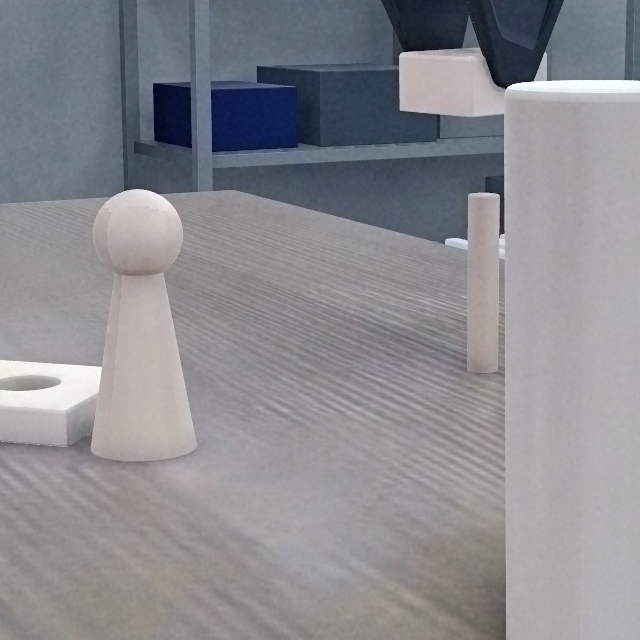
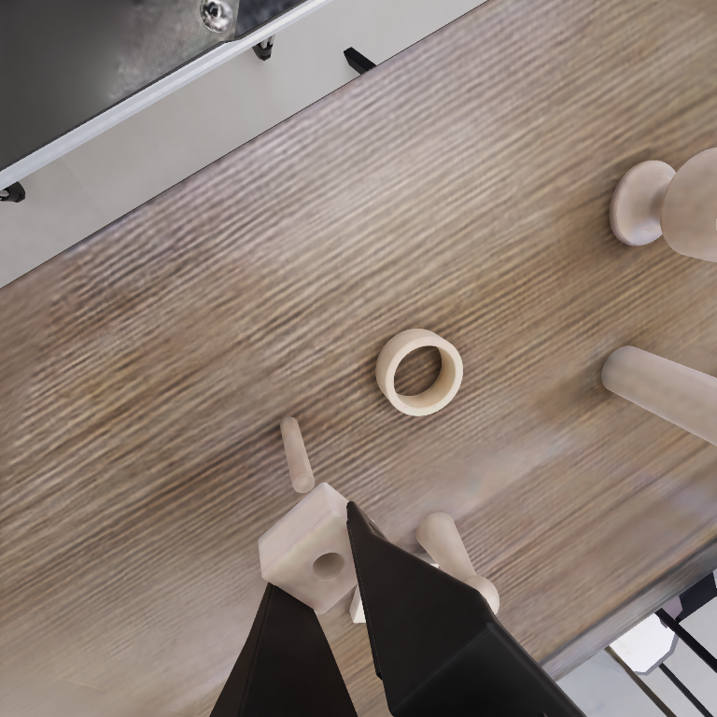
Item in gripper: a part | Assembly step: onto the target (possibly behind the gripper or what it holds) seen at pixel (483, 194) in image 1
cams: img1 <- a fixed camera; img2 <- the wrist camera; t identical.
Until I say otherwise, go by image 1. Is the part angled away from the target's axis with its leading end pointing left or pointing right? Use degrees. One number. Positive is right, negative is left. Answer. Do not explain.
+1

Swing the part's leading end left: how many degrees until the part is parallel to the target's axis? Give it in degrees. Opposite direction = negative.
+1

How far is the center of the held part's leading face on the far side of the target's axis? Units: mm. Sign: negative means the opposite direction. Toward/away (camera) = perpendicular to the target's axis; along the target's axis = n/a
-1.4

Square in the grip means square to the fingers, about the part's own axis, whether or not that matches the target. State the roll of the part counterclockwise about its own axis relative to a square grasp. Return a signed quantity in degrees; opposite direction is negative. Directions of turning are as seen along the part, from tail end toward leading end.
+1

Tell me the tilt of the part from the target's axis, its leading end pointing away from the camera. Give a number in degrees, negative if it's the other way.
+1

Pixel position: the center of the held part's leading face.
[473, 110]

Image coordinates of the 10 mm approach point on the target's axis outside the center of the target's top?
[484, 157]

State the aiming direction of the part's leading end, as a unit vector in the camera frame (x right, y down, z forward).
[0.02, 0.98, 0.22]

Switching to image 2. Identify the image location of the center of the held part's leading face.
[318, 531]

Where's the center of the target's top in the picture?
[303, 484]

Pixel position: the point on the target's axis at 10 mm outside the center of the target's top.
[307, 500]

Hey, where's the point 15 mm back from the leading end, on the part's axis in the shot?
[327, 564]

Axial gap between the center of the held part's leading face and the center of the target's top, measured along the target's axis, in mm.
23.1 mm

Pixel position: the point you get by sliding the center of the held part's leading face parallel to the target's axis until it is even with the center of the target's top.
[307, 490]

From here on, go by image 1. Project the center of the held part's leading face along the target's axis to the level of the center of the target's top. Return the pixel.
[472, 194]

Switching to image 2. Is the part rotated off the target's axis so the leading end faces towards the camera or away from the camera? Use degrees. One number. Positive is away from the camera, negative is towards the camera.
-1
